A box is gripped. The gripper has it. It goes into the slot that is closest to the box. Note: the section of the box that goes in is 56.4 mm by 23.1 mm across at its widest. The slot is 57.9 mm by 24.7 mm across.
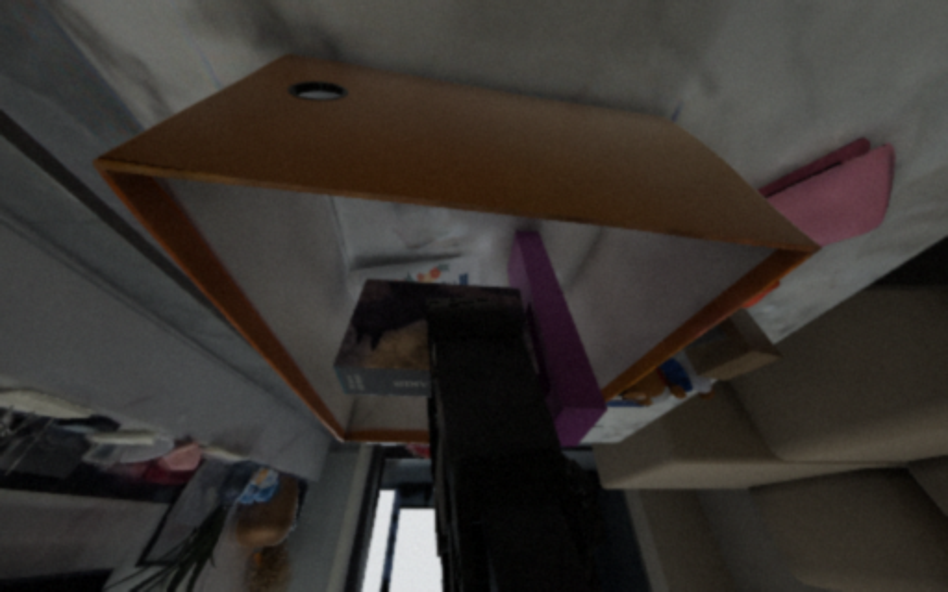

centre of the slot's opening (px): [532, 352]
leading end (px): [523, 338]
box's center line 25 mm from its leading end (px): [476, 336]
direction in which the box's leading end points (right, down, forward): [0.99, 0.06, 0.10]
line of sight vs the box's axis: 74 degrees
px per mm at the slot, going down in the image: 1.9
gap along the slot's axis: 6.4 mm
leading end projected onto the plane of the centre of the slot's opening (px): [535, 339]
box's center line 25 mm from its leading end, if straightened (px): [476, 335]
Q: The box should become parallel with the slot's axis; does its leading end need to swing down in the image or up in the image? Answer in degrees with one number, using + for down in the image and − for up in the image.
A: +1
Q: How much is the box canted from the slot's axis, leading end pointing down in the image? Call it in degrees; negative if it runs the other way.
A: -1
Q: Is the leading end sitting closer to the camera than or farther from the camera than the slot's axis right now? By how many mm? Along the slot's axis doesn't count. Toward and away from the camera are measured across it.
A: Unclear from this view: probably between 6.0 mm closer and 9.0 mm farther. I'd look again from closer, or from another side.
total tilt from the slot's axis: 1 degree
